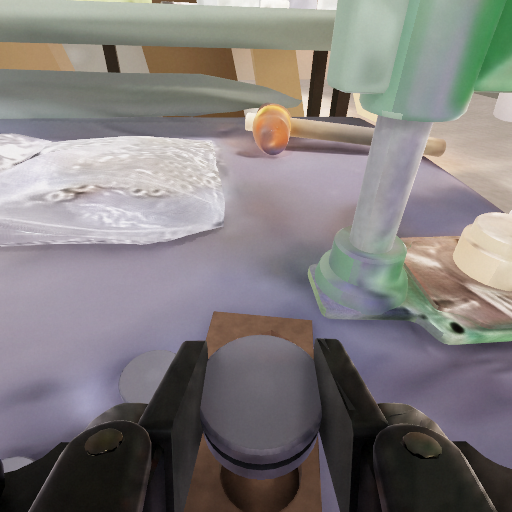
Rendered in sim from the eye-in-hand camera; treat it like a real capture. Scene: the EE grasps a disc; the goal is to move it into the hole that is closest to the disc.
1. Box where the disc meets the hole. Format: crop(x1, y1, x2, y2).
crop(160, 302, 370, 512)
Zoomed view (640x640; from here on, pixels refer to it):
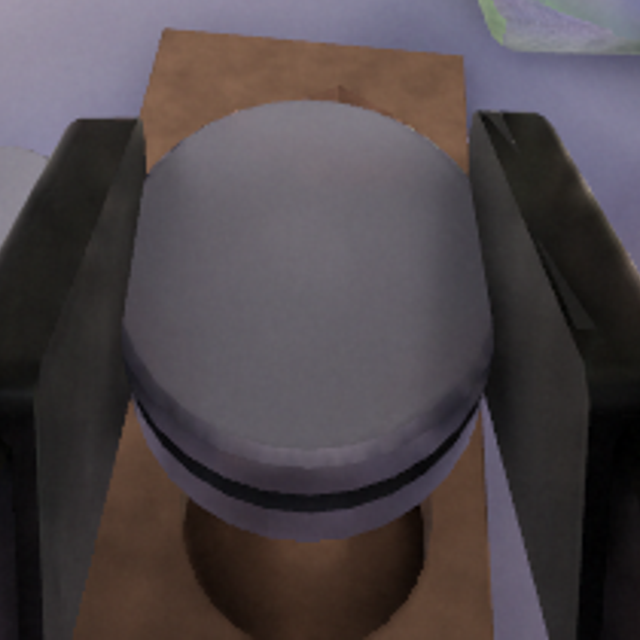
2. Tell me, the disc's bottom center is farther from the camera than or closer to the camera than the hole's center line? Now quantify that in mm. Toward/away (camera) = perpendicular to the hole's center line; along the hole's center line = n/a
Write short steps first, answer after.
Bottom at [306, 345], hole at [306, 498]
Gap along the axis ≈ 60.3 mm
Pushed straight in, it lands at [290, 586]
Its miss has a component of 88.9 px closer to the camera
Scale that way ≈ 8.42 px/mm
Offset = 88.9 / 8.42 = 10.6 mm
So: closer, 10.6 mm
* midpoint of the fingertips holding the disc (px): [306, 216]
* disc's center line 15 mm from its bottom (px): [306, 254]
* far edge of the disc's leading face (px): [318, 194]
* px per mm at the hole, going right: 7.2
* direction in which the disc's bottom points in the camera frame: [0.01, 0.81, 0.59]
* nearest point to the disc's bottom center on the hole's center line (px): [327, 247]
